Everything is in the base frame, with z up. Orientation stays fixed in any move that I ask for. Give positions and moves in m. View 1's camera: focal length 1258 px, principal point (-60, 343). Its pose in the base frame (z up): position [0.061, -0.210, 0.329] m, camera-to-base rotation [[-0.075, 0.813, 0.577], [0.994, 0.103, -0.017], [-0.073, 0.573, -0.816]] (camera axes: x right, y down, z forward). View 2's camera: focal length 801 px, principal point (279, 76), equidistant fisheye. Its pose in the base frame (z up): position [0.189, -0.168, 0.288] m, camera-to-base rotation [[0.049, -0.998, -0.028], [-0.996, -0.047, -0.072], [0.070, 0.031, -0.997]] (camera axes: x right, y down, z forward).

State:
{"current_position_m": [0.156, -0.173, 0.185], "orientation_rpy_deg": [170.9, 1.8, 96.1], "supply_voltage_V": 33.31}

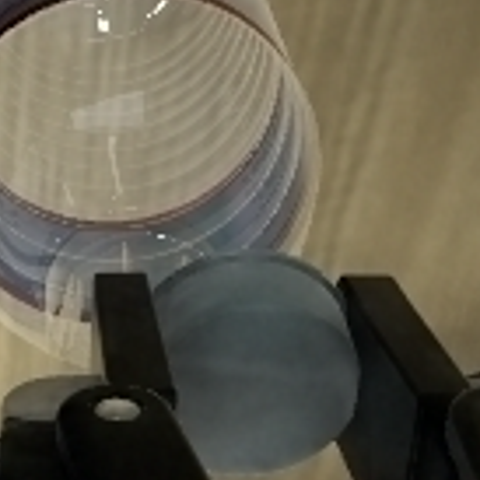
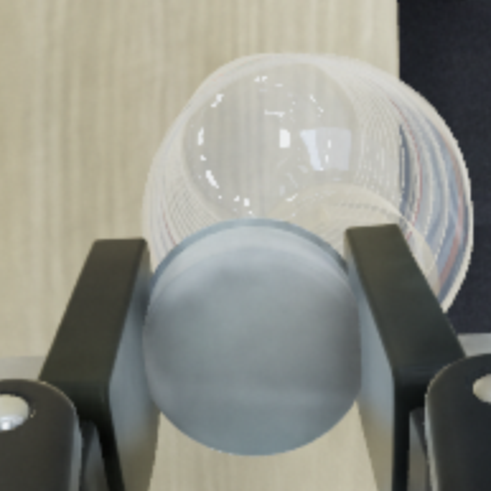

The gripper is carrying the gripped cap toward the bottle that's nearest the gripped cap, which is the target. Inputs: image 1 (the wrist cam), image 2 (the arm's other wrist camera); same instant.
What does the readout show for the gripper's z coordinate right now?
0.185
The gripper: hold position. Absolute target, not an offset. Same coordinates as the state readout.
[0.156, -0.173, 0.185]
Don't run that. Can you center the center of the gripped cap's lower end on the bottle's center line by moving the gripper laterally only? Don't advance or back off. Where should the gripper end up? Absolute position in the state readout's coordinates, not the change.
[0.160, -0.186, 0.185]
